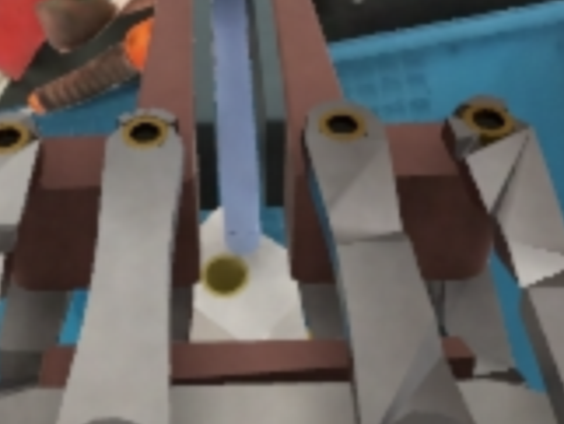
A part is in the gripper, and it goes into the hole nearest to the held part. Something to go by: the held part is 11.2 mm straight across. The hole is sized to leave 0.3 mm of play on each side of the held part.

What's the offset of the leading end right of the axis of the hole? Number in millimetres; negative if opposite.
6.3

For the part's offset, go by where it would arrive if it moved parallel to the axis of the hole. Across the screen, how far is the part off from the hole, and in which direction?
6.3 mm to the right

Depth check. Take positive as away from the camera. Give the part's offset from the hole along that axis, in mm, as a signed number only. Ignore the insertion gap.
+8.2
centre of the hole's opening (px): [225, 275]
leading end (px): [242, 241]
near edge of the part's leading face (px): [244, 257]
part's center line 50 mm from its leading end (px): [235, 131]
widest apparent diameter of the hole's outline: 40 px
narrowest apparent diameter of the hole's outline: 35 px
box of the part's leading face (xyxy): [224, 226, 260, 257]
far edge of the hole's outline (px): [223, 258]
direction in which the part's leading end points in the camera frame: [0.10, 0.67, 0.74]
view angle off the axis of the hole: 29.9°
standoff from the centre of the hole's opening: 4.4 mm
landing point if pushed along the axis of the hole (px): [243, 249]
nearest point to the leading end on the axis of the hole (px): [224, 267]
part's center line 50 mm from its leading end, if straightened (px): [233, 135]
